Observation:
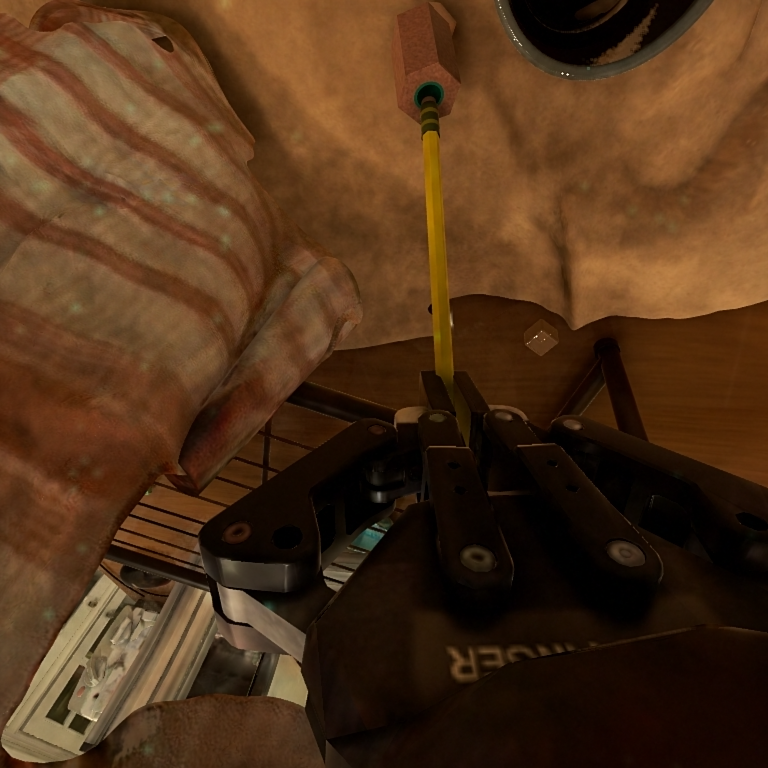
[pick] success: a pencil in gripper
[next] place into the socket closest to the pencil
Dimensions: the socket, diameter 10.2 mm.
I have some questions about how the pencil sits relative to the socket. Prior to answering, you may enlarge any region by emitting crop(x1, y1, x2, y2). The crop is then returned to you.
crop(360, 70, 460, 170)
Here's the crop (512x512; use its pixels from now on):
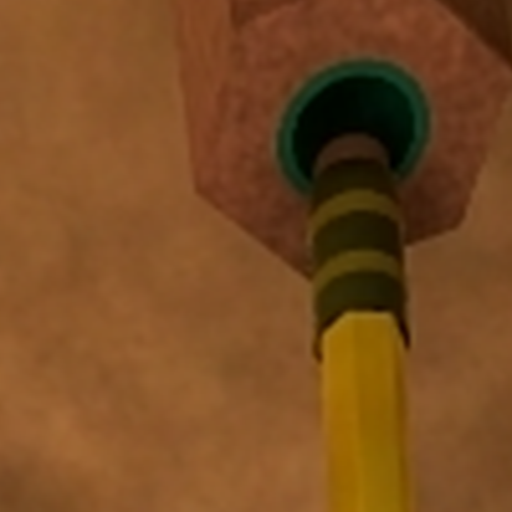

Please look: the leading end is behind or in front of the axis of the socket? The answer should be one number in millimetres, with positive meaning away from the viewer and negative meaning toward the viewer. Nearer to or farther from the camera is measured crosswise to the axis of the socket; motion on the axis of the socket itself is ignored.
1.5

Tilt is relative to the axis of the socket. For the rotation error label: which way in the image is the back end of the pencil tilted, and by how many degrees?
Left, 5°

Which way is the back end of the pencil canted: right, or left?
It's canted left.

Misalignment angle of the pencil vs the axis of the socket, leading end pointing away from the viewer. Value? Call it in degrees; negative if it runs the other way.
-8

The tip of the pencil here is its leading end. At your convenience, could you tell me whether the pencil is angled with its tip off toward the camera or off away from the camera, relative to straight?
Toward
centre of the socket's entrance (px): (353, 135)
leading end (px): (350, 156)
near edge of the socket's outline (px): (343, 76)
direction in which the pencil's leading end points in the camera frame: [-0.03, -0.98, 0.18]

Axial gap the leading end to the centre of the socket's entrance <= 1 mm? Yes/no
yes
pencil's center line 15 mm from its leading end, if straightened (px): (372, 288)
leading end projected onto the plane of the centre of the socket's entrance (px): (350, 153)
